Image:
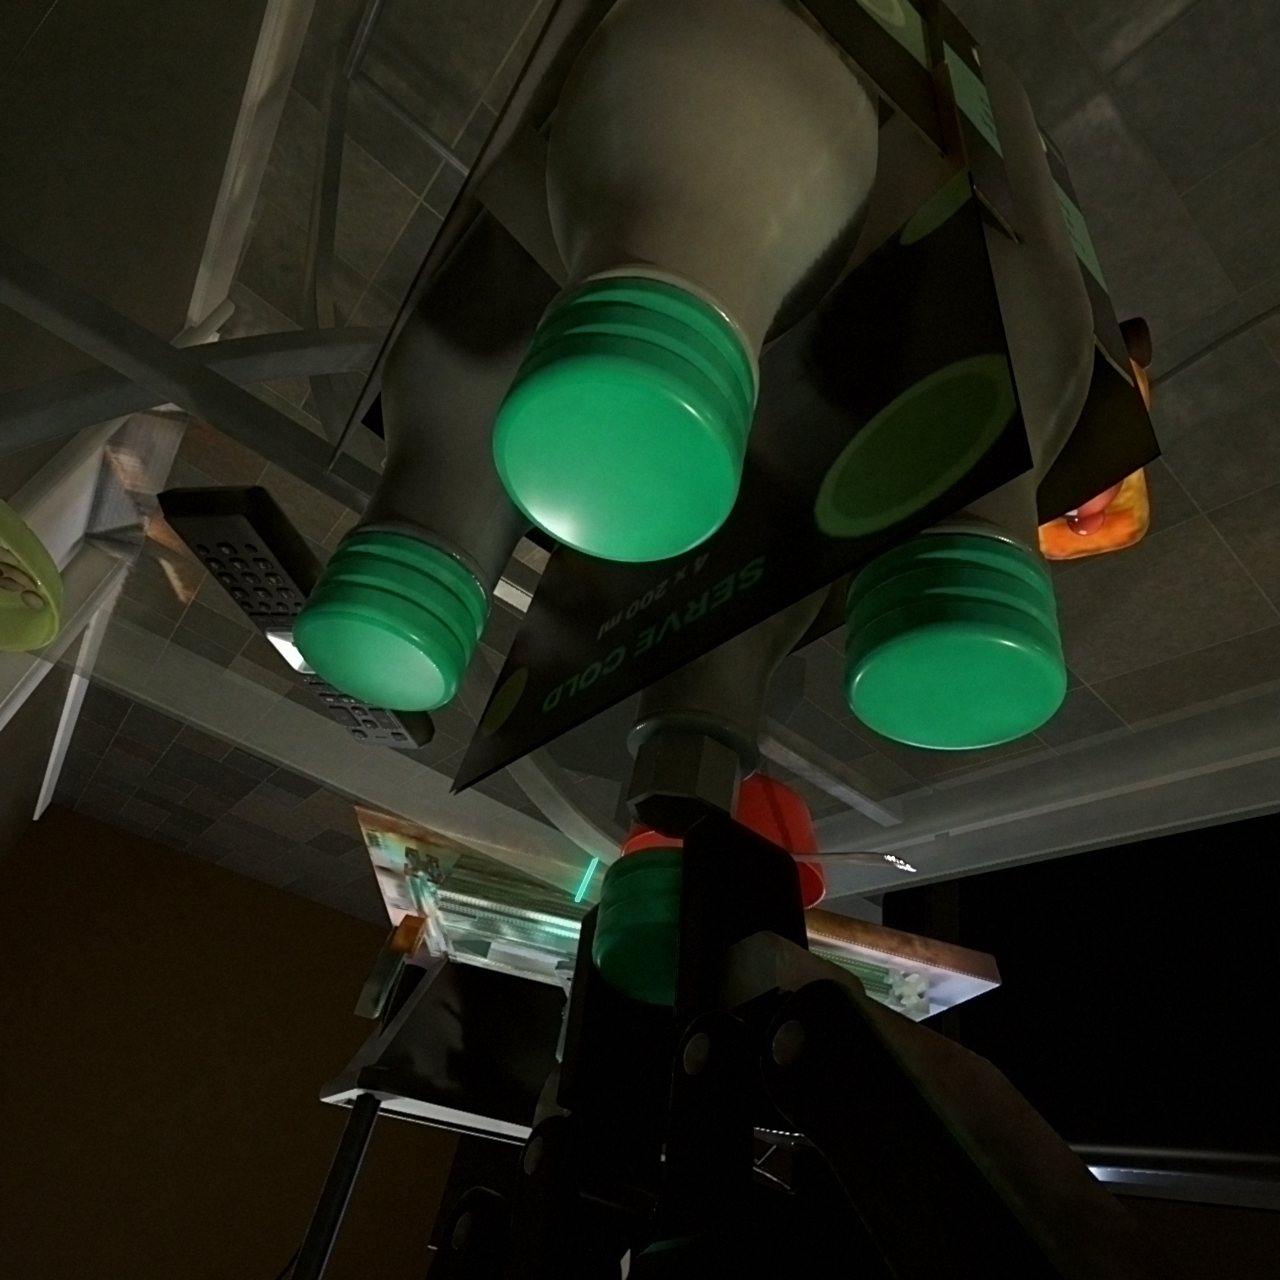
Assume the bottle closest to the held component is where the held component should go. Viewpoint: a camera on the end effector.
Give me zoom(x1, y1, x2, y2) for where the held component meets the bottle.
zoom(480, 660, 770, 950)
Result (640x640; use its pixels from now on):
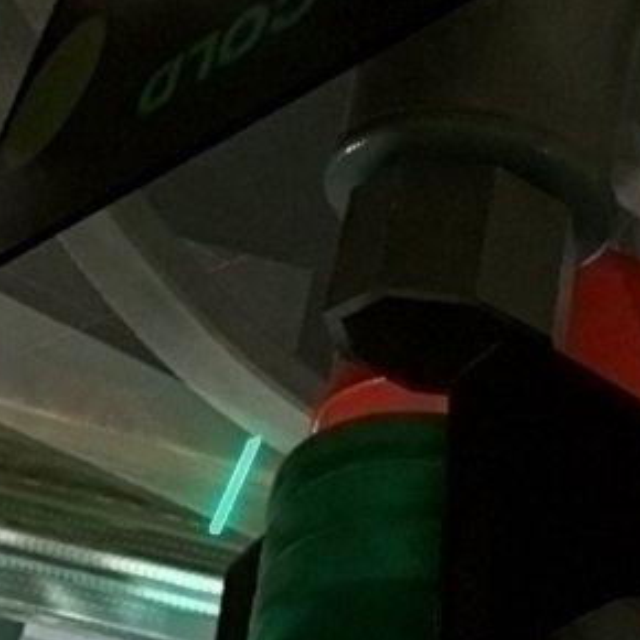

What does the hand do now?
Tilt the held component's back end 5 deg left and 17 deg away from the camera, pivoting on its leading end. Shift the held component 1 mm left and 9 mm towards the camera. Then slide it straight on.

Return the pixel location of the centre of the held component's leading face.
(423, 508)

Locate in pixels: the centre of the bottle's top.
(440, 347)

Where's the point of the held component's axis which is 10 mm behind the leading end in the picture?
(415, 615)

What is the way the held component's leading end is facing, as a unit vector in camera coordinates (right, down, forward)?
[0.09, -0.58, 0.81]

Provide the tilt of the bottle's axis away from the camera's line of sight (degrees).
65 deg

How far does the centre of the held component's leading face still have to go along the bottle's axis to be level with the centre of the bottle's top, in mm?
10 mm

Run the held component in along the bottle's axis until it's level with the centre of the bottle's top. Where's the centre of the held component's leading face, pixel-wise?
(442, 395)

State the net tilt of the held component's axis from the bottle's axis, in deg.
17 deg
